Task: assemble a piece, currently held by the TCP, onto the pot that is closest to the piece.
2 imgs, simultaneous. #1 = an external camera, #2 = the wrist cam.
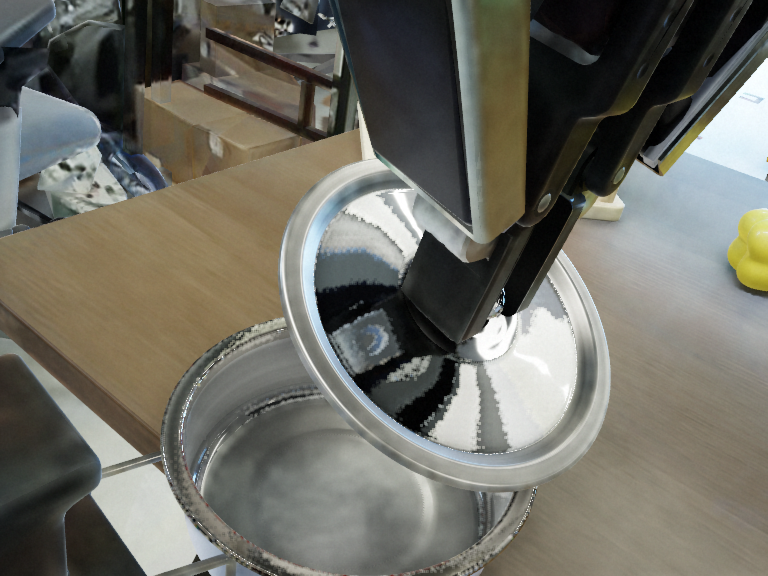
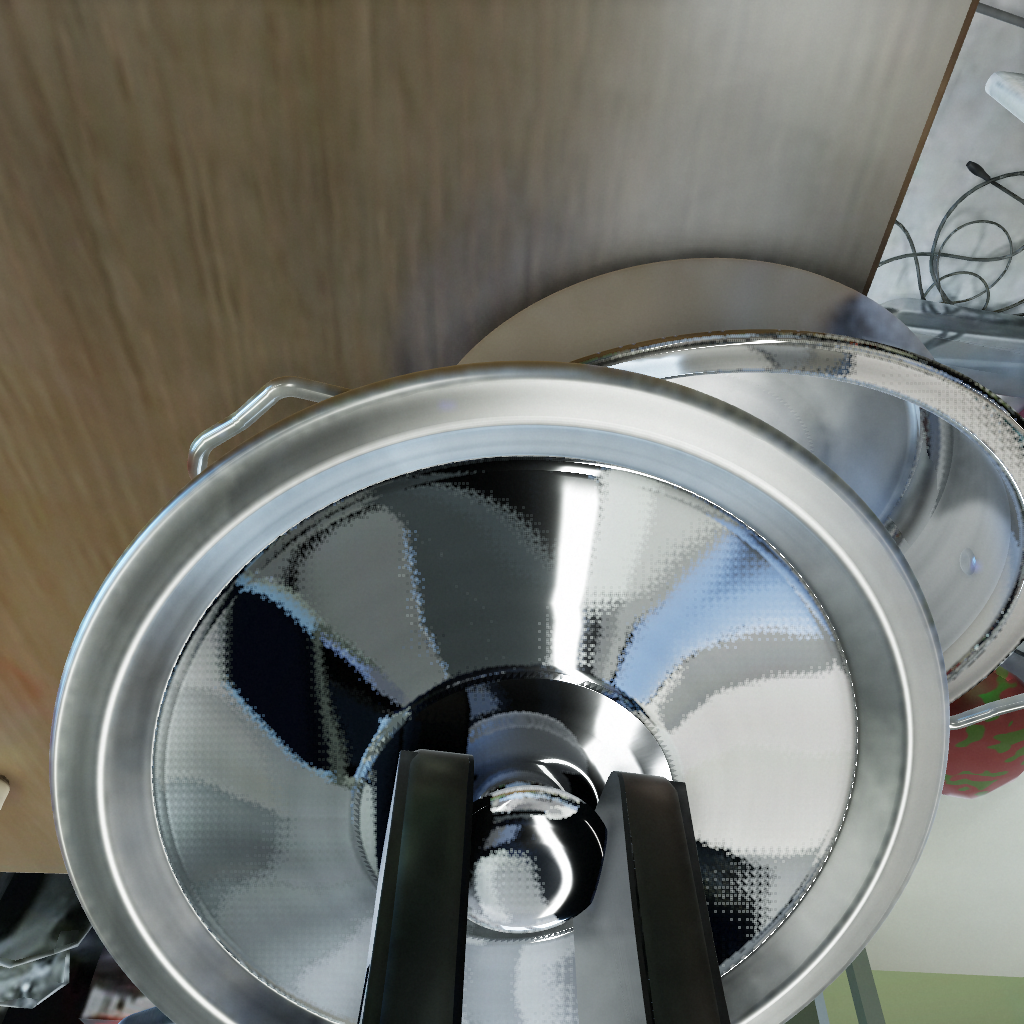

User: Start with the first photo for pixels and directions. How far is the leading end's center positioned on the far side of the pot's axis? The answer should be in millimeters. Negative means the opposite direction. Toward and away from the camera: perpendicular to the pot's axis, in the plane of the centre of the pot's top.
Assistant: 19.2

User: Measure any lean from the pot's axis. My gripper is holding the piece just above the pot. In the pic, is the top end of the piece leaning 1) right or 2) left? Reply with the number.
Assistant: 1

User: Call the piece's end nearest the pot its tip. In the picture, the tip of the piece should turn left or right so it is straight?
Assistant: right

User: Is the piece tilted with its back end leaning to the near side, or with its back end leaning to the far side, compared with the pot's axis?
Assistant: Near side
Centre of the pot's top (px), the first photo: [355, 422]
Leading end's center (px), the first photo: [453, 308]
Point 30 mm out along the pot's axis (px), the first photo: [371, 334]
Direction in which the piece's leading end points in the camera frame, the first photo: [-0.43, 0.51, 0.74]
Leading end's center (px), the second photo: [516, 791]
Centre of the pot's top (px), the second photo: [692, 627]
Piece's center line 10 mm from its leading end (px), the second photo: [524, 855]
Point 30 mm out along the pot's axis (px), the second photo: [727, 828]
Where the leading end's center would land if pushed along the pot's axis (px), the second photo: [518, 589]
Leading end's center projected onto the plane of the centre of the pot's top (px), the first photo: [432, 391]

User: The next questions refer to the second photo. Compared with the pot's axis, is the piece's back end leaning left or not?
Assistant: No

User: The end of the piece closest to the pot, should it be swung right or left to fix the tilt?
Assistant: It should be swung right.

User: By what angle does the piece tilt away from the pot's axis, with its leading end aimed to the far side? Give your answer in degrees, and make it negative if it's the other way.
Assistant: 25

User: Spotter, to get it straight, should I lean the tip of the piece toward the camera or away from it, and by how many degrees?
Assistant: Toward the camera, 25°
